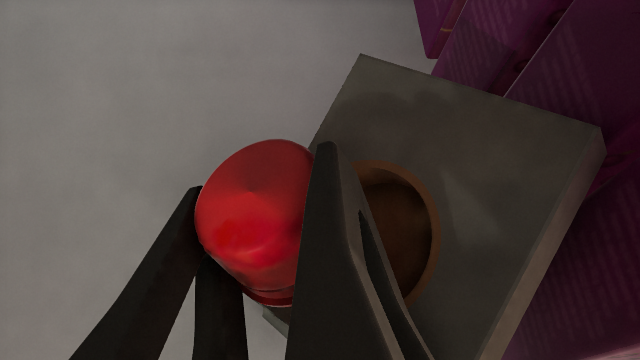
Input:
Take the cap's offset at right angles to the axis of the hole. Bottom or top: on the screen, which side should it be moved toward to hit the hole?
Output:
top

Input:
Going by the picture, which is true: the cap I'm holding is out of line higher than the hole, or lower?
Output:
lower

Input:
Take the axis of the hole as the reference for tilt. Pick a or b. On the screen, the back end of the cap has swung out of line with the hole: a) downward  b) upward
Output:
b

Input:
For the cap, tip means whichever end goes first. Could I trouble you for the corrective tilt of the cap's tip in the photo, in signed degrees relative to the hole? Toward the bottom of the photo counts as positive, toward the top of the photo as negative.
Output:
-14°

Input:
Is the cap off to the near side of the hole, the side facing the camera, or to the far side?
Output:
far

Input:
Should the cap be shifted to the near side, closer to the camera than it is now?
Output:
Yes
